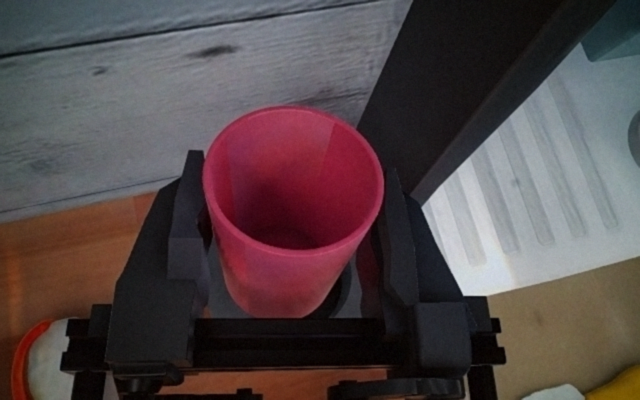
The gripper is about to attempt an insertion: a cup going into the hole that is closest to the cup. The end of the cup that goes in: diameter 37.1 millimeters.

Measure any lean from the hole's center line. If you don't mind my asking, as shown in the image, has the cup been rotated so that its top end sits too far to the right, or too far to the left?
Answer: Its top end sits 2° too far to the right.
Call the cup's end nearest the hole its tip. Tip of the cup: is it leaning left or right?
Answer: Left.
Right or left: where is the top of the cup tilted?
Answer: right
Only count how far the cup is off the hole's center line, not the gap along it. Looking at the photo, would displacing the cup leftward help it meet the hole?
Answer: No
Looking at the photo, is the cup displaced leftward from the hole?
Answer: Yes
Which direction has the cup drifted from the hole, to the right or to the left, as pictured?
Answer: It has drifted to the left.
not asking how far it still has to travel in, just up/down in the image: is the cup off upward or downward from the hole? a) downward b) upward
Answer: a
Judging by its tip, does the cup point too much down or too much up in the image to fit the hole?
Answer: down
